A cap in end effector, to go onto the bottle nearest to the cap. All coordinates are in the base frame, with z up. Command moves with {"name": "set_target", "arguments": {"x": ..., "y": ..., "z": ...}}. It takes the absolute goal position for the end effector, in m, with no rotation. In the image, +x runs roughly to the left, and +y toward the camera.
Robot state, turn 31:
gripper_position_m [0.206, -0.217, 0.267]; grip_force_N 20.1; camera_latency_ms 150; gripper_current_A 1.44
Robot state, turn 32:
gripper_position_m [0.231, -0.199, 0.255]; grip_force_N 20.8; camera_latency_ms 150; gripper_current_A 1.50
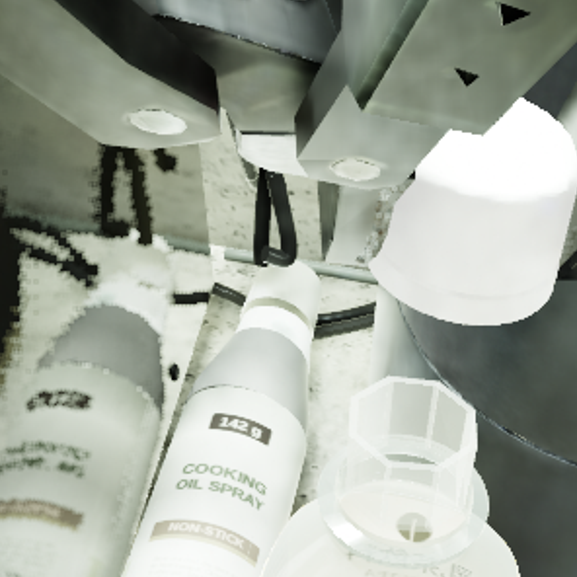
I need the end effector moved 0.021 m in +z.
{"name": "set_target", "arguments": {"x": 0.231, "y": -0.199, "z": 0.276}}
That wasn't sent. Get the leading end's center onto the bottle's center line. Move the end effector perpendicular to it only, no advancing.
{"name": "set_target", "arguments": {"x": 0.235, "y": -0.196, "z": 0.255}}
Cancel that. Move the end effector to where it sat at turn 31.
{"name": "set_target", "arguments": {"x": 0.206, "y": -0.217, "z": 0.267}}
